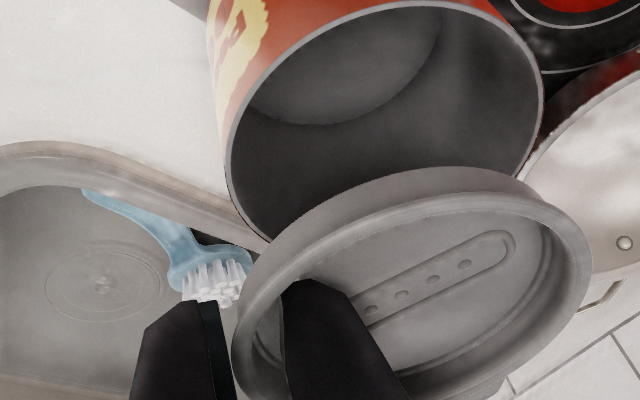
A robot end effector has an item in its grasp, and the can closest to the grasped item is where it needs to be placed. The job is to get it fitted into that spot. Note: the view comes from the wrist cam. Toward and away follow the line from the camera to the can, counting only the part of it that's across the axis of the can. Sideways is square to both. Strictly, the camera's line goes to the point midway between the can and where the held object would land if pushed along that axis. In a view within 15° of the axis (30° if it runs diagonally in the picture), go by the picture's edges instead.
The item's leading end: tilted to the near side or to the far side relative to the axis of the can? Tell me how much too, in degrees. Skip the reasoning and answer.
0 degrees
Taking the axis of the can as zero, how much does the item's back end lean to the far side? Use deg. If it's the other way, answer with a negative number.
0
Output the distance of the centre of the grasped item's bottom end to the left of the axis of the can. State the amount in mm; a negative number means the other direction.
+8.3
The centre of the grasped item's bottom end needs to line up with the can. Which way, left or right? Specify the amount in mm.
Right, 8.3 mm
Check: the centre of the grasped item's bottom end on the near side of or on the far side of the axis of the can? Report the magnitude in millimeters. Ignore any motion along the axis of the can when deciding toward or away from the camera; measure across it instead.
Far side, 12.3 mm
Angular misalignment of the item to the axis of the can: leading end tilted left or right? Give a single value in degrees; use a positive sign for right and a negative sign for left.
-1
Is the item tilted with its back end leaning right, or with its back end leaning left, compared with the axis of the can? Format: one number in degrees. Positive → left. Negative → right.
-1
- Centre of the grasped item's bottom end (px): [398, 288]
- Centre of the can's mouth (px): [388, 154]
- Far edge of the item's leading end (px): [432, 359]
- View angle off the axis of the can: 44 degrees
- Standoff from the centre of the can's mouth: 22.1 mm
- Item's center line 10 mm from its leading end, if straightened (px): [416, 332]
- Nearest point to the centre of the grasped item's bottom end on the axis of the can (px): [425, 234]
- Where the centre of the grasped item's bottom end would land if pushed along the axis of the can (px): [367, 208]
